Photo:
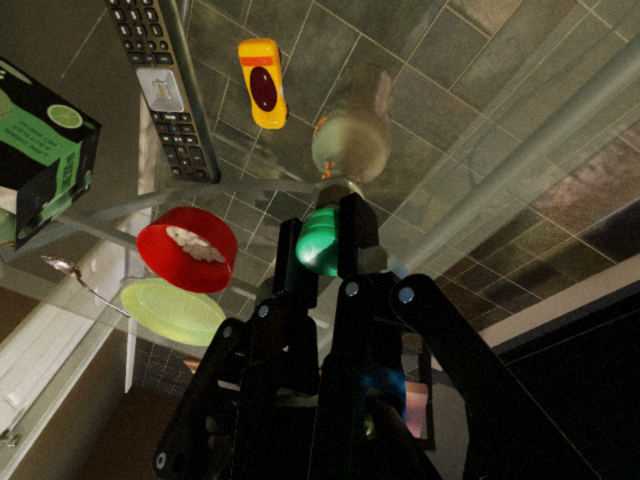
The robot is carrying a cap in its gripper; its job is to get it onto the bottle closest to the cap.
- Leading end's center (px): (331, 230)
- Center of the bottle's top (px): (333, 218)
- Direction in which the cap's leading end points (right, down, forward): [0.18, -0.69, 0.70]
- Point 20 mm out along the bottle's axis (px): (326, 248)
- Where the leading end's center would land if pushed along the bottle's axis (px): (334, 216)
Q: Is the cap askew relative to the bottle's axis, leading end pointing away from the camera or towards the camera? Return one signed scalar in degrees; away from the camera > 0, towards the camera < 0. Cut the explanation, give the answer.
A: 0
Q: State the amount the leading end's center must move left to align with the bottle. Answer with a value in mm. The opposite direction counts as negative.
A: 0
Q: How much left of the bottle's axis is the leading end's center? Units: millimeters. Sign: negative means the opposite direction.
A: 0
